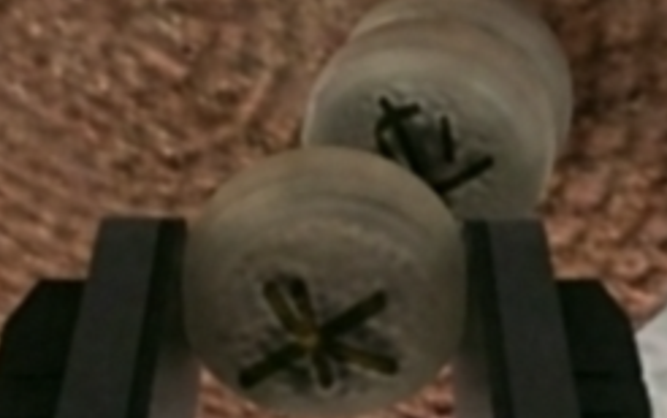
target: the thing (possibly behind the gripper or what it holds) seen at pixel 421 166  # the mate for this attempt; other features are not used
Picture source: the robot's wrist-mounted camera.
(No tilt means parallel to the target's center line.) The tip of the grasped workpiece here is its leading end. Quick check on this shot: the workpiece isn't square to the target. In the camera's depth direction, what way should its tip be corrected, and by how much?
Toward the camera, 13°
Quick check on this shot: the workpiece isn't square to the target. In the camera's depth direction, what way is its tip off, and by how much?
Away from the camera, 13°
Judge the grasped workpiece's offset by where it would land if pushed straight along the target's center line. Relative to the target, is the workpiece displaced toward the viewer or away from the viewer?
Away from the viewer
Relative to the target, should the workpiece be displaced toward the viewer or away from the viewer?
Toward the viewer
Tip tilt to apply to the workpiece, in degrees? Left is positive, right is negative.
-10°
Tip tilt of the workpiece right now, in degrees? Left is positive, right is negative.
+10°
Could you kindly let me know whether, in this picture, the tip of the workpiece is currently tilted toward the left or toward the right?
The tip is tilted toward the left.
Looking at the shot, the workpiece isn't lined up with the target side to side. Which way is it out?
Left
